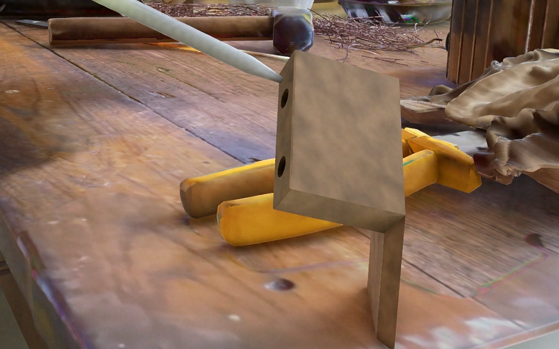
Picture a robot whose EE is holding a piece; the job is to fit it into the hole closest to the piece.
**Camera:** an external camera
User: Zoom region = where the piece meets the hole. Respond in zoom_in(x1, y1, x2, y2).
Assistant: zoom_in(200, 40, 300, 140)
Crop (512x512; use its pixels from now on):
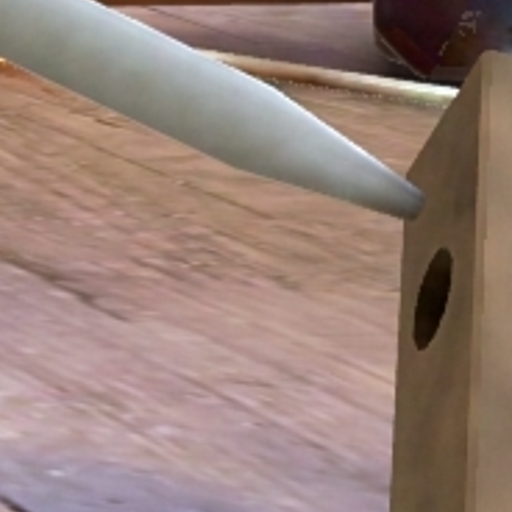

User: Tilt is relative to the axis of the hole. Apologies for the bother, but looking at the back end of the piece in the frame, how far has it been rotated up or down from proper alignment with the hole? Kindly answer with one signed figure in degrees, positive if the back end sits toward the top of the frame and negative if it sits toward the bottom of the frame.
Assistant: +10.2°

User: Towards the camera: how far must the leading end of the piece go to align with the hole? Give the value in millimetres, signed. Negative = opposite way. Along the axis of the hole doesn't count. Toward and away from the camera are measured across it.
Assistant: -0.2

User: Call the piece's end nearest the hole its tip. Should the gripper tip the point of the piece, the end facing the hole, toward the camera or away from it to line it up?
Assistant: Toward the camera

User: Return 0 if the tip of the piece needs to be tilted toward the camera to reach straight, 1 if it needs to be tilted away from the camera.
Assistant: 0
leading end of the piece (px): (417, 207)
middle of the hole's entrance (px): (432, 298)
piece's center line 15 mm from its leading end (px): (209, 107)
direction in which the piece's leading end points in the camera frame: [0.85, 0.37, 0.36]
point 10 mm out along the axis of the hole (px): (283, 259)
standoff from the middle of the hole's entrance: 2.5 mm
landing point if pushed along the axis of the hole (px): (454, 217)
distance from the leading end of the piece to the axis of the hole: 5.3 mm
